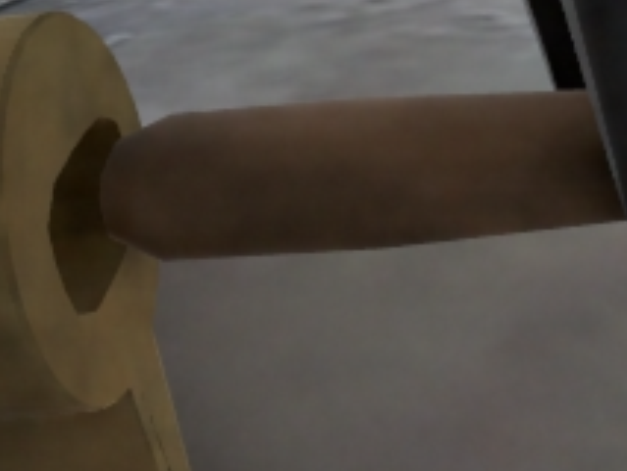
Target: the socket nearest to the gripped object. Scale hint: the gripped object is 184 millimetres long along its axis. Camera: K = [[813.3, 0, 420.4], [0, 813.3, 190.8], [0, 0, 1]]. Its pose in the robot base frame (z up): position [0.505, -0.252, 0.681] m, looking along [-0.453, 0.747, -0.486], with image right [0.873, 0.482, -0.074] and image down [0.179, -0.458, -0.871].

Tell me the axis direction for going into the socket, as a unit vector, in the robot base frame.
[-0.84, -0.54, 0.00]
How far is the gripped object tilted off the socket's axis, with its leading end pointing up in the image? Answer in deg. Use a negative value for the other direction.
2
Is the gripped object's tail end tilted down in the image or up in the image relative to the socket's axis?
down
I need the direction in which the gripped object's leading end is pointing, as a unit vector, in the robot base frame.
[-0.80, -0.59, 0.06]
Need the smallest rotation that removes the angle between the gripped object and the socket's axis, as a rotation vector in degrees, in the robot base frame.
[2, -3, -3]
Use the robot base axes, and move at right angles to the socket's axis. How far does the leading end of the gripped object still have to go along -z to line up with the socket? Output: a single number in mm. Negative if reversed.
1
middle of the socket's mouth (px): (98, 209)
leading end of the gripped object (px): (116, 187)
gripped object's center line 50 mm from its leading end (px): (547, 157)
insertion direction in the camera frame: [-0.99, 0.10, -0.02]
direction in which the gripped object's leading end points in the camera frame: [-0.99, 0.07, -0.11]
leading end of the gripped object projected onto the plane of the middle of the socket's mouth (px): (101, 188)
